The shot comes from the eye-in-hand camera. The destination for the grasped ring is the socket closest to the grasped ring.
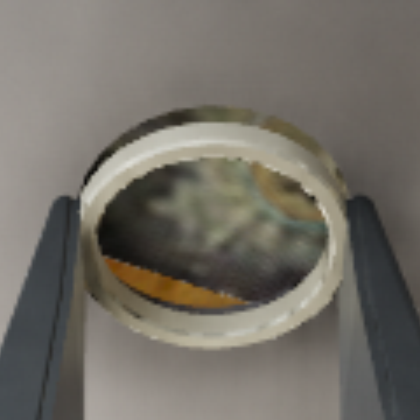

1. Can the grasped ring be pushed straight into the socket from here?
Yes. It's lined up and straight, so guide it straight in.
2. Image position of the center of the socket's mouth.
(213, 218)
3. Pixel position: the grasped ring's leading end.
(212, 230)
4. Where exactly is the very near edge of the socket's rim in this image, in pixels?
(210, 104)
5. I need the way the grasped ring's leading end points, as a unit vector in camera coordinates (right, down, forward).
[0.00, -0.55, 0.84]
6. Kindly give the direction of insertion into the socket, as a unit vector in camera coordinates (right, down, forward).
[0.00, -0.52, 0.86]
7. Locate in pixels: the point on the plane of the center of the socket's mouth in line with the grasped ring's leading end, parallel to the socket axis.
(212, 220)
